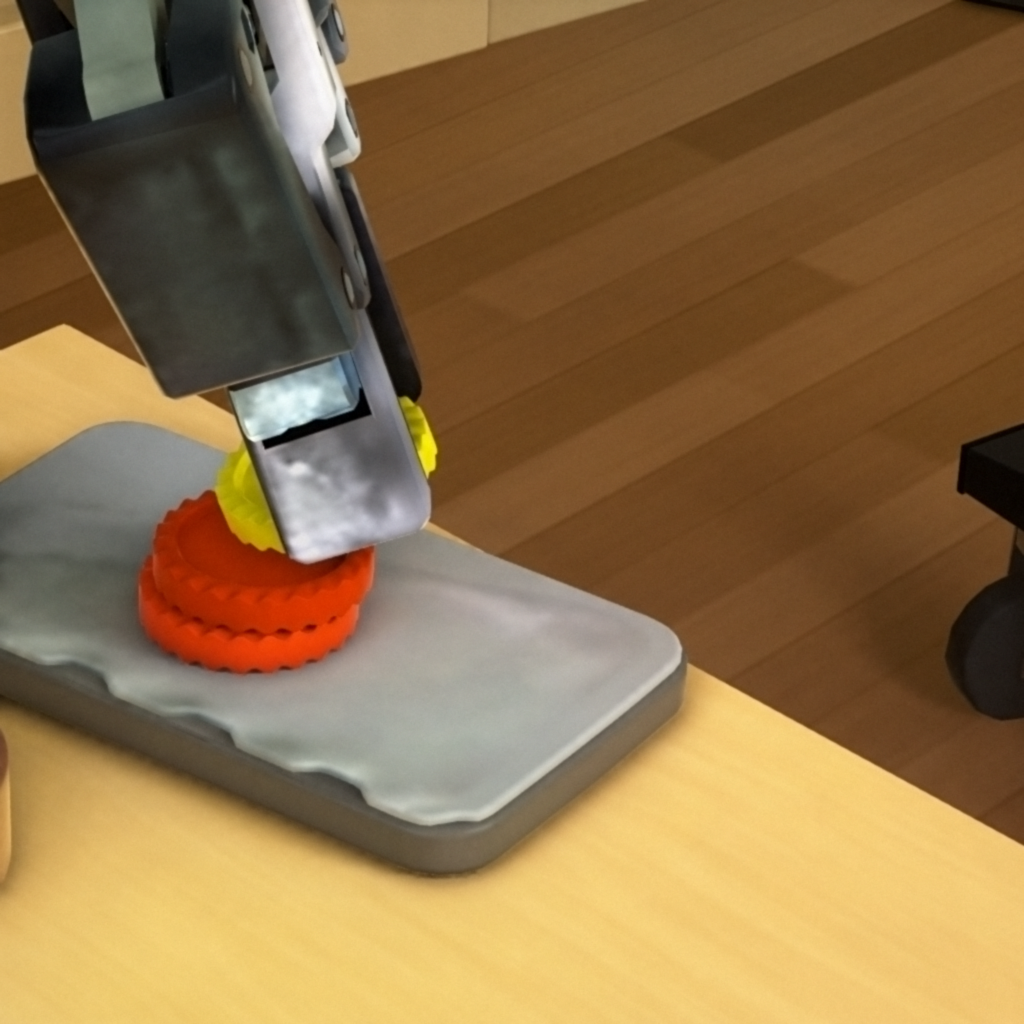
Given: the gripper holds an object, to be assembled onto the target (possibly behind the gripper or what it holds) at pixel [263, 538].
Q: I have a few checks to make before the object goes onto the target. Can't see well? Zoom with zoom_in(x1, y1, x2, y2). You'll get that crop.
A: zoom_in(40, 220, 670, 850)
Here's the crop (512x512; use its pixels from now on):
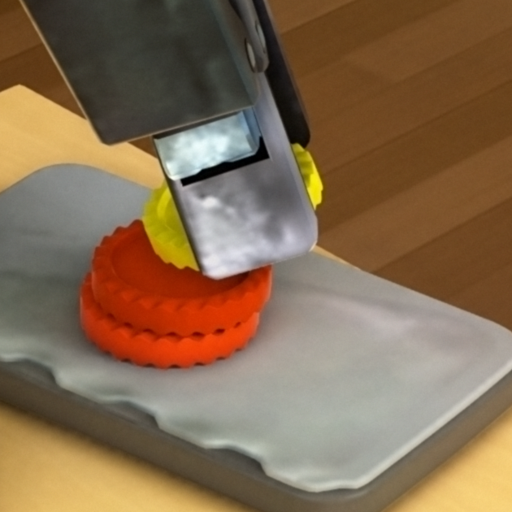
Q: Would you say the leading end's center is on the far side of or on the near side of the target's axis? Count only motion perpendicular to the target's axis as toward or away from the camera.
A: far side
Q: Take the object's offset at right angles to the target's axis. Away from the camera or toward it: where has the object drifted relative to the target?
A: Away from it
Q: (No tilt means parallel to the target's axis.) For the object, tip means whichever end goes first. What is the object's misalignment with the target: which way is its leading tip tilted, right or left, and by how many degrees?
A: Right, 20 degrees
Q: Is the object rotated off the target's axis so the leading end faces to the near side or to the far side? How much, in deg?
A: far side, 1°
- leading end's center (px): (238, 216)
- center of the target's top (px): (181, 258)
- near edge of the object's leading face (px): (238, 265)
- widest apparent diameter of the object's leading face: 180 px
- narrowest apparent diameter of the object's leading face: 91 px
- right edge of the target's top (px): (272, 260)
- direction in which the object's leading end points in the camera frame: [0.31, 0.79, 0.52]
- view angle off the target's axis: 58°
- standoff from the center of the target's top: 8.2 mm
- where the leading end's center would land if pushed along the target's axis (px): (237, 255)
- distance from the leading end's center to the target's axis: 9.9 mm
